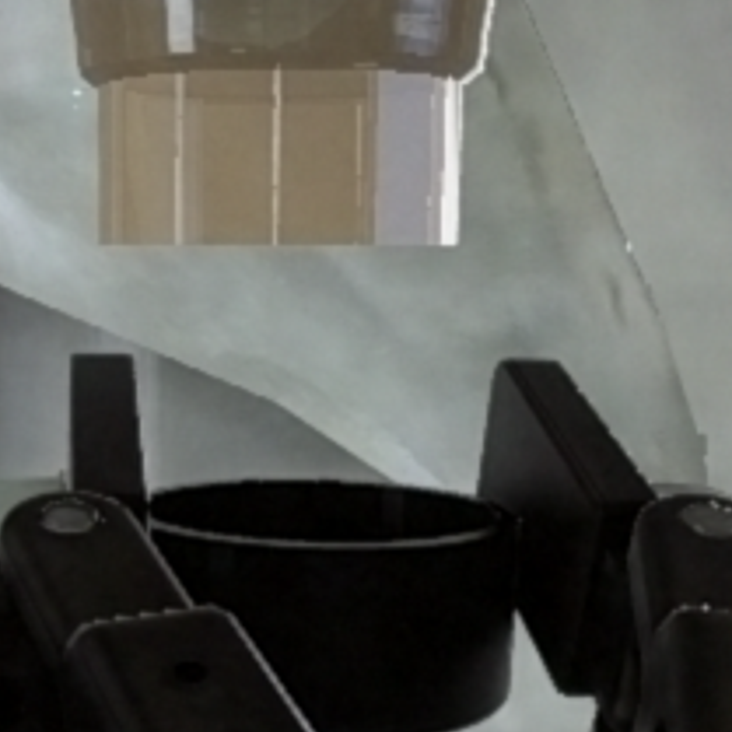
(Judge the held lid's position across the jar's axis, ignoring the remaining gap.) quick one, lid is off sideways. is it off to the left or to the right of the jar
to the right
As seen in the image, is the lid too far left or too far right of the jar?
Too far right
